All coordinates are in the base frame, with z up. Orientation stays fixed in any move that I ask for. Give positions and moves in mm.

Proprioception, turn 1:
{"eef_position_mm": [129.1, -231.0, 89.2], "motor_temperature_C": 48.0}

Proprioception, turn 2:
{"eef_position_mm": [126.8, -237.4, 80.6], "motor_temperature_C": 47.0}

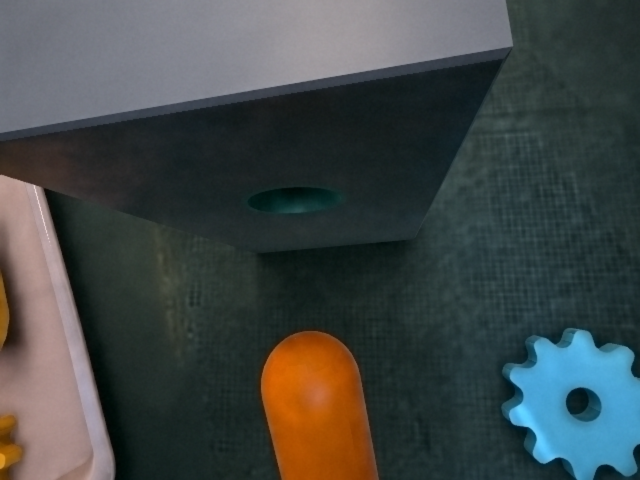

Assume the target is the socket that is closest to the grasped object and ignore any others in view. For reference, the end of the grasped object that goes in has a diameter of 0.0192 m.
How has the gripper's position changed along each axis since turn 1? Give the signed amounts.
[-2.3, -6.4, -8.6]
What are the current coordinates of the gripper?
[126.8, -237.4, 80.6]
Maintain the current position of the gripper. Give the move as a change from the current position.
[0.0, 0.0, 0.0]
